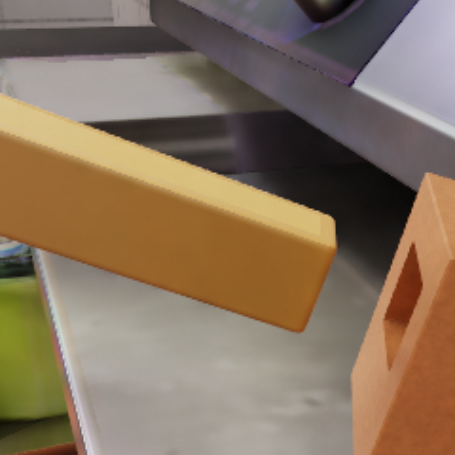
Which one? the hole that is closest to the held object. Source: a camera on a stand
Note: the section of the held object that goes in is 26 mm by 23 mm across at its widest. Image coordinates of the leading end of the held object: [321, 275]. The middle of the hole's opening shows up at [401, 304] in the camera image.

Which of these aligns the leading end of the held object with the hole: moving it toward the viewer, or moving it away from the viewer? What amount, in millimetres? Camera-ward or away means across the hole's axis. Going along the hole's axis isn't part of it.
Can't tell exactly from this view: somewhere between 2.0 mm toward and 8.0 mm away. I'd look again from closer, or from another side.
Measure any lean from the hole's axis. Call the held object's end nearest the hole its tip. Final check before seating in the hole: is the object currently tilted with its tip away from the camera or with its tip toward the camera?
It is tilted with its tip 2° away from the camera.
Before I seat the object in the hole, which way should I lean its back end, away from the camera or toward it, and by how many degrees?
Away from the camera, by 2 degrees.
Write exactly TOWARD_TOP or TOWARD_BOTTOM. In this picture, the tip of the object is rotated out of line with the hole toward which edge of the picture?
TOWARD_BOTTOM
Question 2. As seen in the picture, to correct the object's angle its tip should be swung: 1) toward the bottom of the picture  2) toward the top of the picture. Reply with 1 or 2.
2
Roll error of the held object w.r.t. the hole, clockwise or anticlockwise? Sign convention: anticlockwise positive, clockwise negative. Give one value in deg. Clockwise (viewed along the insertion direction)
5
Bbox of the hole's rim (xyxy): [382, 238, 423, 374]
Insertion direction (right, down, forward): [0.96, 0.25, 0.15]
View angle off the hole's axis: 78 degrees
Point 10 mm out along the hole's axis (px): [362, 294]
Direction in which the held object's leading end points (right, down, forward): [0.93, 0.31, 0.19]
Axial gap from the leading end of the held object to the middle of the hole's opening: 20.8 mm
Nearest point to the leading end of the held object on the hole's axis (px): [319, 282]
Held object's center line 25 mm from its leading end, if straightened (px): [219, 247]
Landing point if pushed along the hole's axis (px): [403, 297]
